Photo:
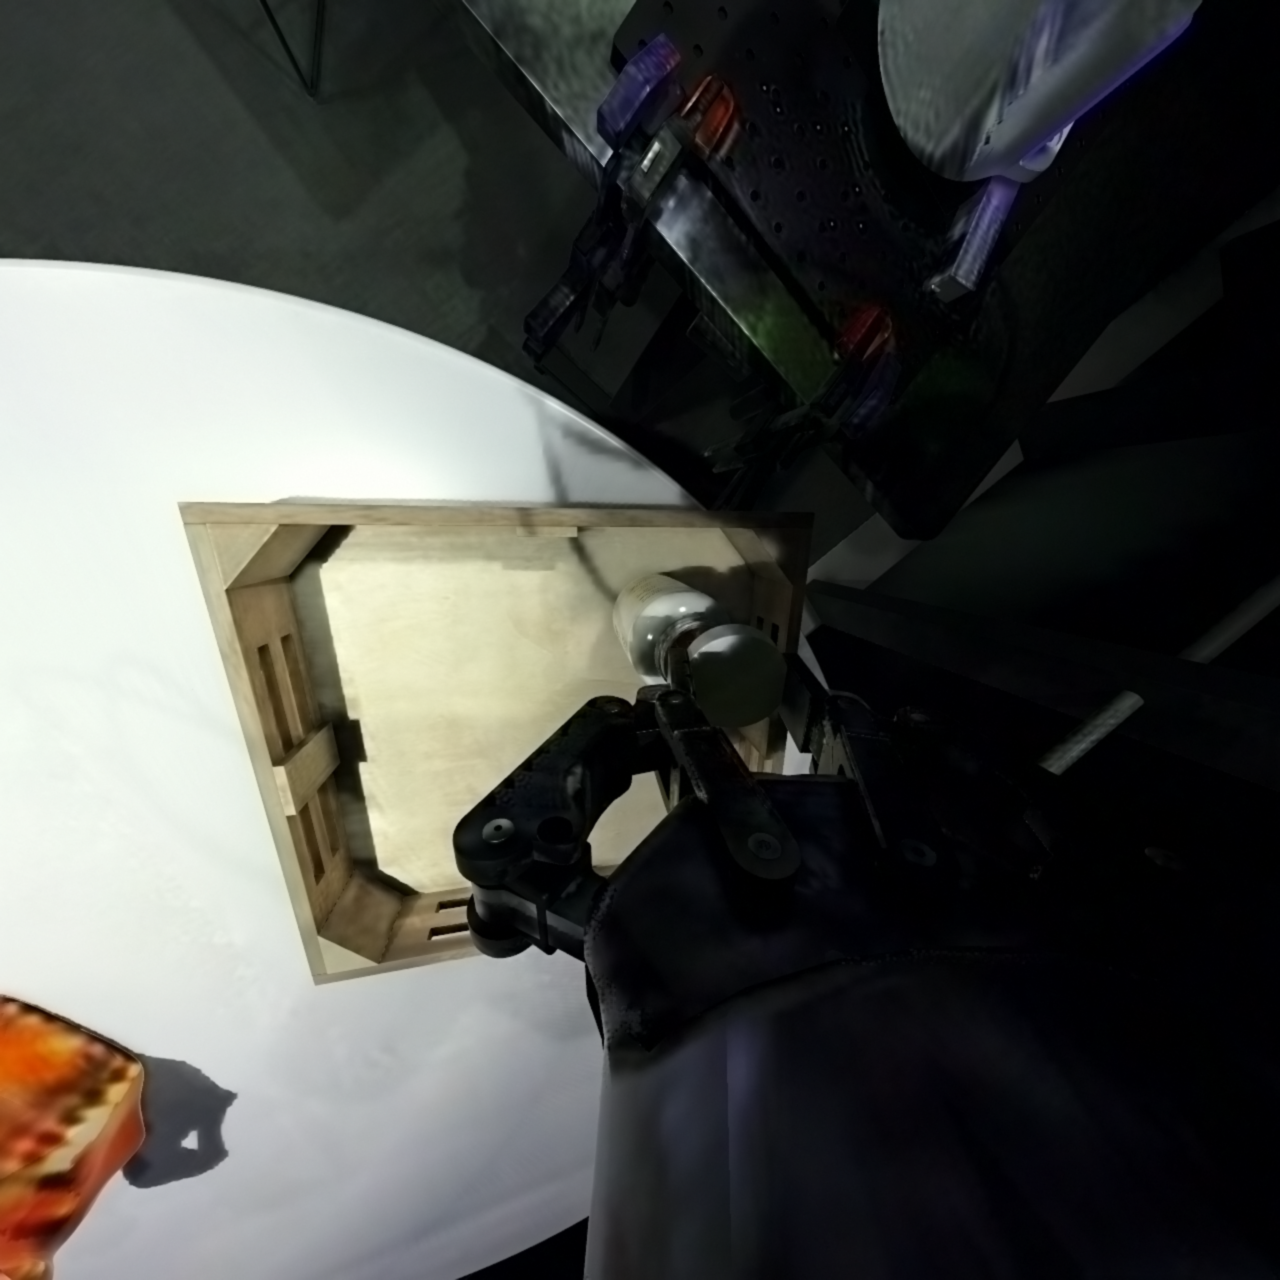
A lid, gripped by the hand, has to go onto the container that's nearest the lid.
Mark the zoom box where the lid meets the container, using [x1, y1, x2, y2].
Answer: [620, 550, 820, 750]
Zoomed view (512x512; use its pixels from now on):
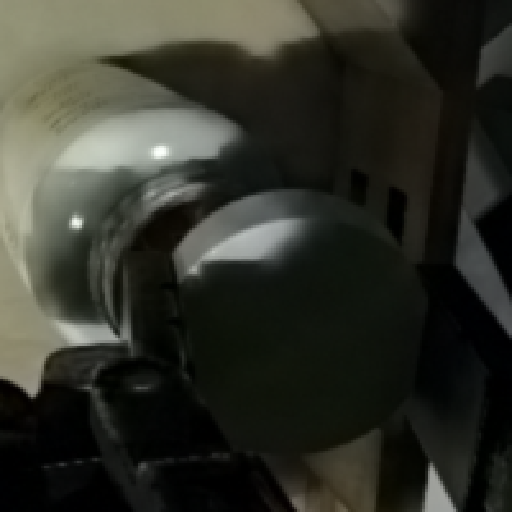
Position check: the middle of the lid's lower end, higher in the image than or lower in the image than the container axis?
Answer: Higher
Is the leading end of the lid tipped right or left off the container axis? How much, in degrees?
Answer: Right, 13 degrees
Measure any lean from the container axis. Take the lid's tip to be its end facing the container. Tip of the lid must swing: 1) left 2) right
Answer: 1
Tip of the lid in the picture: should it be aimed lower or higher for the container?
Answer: lower
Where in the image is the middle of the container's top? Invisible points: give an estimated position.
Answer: (202, 282)
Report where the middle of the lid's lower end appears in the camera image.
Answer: (283, 309)
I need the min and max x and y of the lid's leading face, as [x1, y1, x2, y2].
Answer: [154, 188, 412, 419]
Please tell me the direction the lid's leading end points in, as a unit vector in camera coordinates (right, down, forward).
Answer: [0.03, -0.37, 0.93]
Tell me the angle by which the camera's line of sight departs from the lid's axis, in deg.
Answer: 28 degrees
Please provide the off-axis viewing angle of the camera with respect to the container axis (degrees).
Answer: 28 degrees
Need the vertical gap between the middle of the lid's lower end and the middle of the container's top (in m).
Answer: 0.0272 m
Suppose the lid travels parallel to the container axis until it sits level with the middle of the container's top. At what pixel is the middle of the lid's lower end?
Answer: (221, 256)
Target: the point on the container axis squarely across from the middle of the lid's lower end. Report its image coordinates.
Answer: (260, 339)
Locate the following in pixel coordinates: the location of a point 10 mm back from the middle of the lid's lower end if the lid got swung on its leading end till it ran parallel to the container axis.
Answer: (310, 332)
